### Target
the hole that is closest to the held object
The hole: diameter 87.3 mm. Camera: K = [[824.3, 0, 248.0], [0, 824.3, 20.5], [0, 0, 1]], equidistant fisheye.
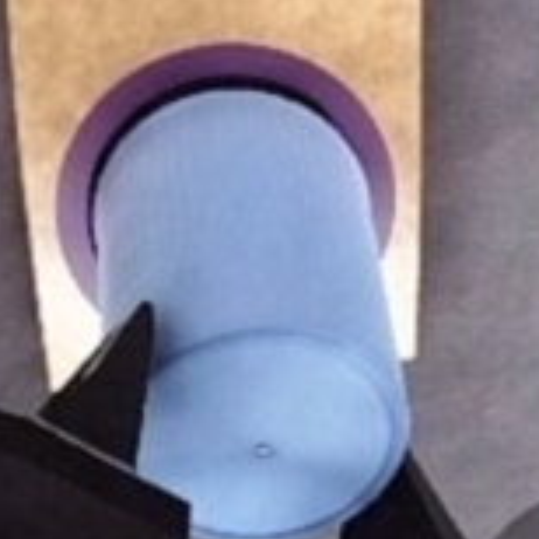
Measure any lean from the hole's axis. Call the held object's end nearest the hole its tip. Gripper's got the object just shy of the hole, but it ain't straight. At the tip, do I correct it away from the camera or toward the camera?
Away
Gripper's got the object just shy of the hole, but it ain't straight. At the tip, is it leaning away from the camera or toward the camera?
Toward
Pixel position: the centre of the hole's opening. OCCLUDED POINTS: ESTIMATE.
(228, 214)
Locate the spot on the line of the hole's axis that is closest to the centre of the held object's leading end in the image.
(230, 218)
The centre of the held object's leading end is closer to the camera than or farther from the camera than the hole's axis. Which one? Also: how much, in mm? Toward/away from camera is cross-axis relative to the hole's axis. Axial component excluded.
Farther, 1.0 mm
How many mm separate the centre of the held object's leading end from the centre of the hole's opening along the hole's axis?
Hard to tell at this size: probably 0 to 10 mm. A closer look would help.
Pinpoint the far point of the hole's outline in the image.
(266, 331)
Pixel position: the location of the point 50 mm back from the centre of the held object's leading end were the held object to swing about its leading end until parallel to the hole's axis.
(254, 291)
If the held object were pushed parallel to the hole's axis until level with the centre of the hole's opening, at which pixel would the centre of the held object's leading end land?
(231, 216)
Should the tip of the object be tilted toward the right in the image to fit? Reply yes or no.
no
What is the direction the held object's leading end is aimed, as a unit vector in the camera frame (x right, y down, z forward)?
[-0.07, -0.19, 0.98]
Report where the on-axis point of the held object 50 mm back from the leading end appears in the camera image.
(243, 304)
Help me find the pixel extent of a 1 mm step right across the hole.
3.3
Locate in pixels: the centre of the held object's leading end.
(232, 221)
